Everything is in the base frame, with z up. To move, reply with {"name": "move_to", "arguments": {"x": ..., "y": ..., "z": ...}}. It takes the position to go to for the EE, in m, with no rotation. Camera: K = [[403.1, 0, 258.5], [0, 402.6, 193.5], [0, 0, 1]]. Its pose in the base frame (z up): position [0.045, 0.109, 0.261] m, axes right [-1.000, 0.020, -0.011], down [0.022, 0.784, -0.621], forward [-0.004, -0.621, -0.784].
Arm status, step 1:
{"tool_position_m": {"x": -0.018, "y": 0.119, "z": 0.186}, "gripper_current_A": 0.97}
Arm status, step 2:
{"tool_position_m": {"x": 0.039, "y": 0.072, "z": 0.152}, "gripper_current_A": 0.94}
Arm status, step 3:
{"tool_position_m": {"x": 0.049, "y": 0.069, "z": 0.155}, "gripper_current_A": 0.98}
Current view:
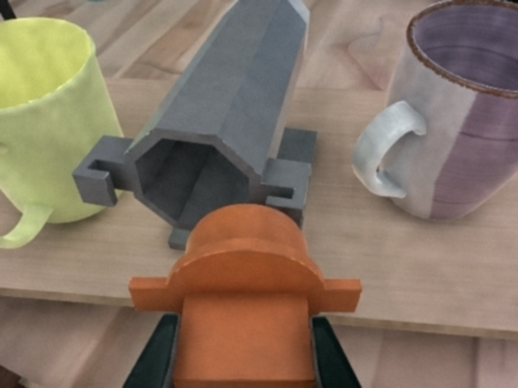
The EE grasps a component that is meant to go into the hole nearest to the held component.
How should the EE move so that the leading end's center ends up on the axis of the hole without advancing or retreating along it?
{"name": "move_to", "arguments": {"x": 0.071, "y": 0.063, "z": 0.161}}
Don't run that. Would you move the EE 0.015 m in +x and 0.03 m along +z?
{"name": "move_to", "arguments": {"x": 0.064, "y": 0.069, "z": 0.185}}
